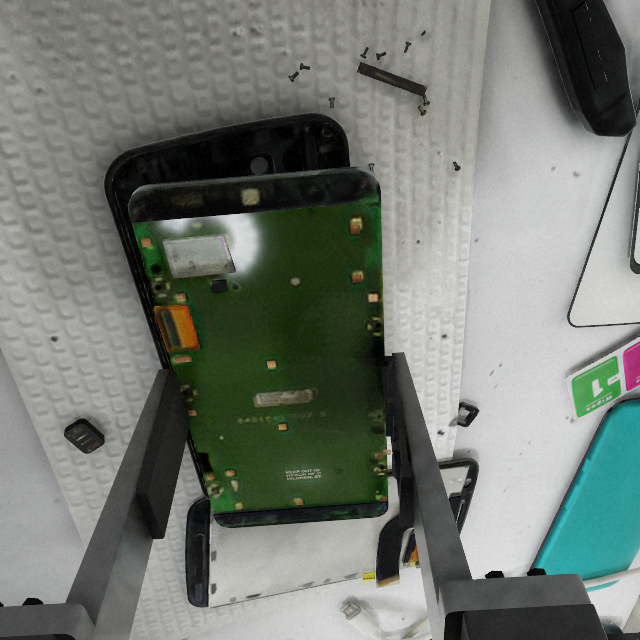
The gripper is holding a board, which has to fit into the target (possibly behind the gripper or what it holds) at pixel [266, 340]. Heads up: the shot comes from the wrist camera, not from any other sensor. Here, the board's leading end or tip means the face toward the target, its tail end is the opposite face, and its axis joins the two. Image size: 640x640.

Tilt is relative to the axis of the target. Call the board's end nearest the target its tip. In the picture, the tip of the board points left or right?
right

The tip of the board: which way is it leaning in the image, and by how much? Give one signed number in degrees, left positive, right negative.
-16°

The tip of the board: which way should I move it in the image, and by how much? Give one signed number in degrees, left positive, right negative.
16°

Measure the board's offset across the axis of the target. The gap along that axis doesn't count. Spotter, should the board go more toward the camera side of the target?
Yes

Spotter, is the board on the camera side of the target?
No

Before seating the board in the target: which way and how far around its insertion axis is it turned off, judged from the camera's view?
clockwise 2°

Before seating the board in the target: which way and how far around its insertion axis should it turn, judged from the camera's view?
counterclockwise 2°

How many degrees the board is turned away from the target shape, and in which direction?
2° clockwise
